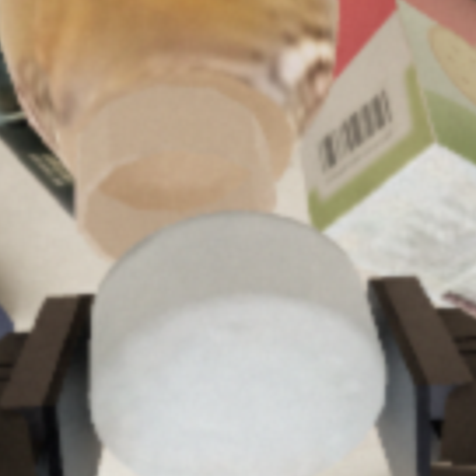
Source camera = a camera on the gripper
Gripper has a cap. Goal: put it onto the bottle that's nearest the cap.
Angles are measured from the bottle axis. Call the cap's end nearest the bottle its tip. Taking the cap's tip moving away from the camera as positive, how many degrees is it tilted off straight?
10°
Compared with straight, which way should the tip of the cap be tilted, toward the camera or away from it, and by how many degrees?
Toward the camera, 10°
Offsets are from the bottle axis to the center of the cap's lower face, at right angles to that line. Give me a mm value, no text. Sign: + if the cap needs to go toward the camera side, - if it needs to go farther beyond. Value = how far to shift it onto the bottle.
-8
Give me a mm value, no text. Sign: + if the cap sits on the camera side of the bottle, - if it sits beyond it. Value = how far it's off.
8
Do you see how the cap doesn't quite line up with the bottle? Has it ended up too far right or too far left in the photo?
It's ended up too far right.
